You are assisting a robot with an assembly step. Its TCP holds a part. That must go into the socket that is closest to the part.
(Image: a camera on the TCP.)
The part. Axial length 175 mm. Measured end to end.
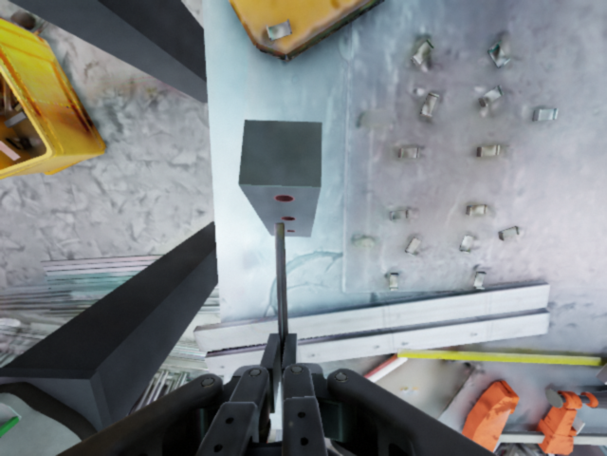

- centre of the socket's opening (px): [288, 218]
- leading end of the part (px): [279, 222]
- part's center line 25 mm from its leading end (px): [280, 264]
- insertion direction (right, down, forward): [0.03, -0.97, 0.22]
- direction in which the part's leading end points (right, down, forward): [-0.03, -1.00, -0.03]
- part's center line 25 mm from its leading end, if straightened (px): [277, 265]
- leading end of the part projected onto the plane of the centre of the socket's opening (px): [279, 218]
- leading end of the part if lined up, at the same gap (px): [288, 223]
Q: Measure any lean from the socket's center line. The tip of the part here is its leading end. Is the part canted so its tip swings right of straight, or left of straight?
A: Left
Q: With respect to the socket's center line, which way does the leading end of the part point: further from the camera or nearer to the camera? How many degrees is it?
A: nearer, 14 degrees
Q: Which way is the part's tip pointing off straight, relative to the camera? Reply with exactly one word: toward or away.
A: toward
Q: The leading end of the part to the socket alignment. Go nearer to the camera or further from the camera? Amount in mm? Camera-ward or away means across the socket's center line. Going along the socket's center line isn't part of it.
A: Hard to tell from this view: somewhere between 6.0 mm nearer and 4.0 mm further. I'd look again from closer, or from another side.
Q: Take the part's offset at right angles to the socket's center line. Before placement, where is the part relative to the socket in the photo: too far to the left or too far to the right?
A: It's too far to the left.
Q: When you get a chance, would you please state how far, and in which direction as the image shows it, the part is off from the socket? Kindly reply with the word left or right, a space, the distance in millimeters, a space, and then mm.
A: left 5.2 mm
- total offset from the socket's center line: 5.3 mm
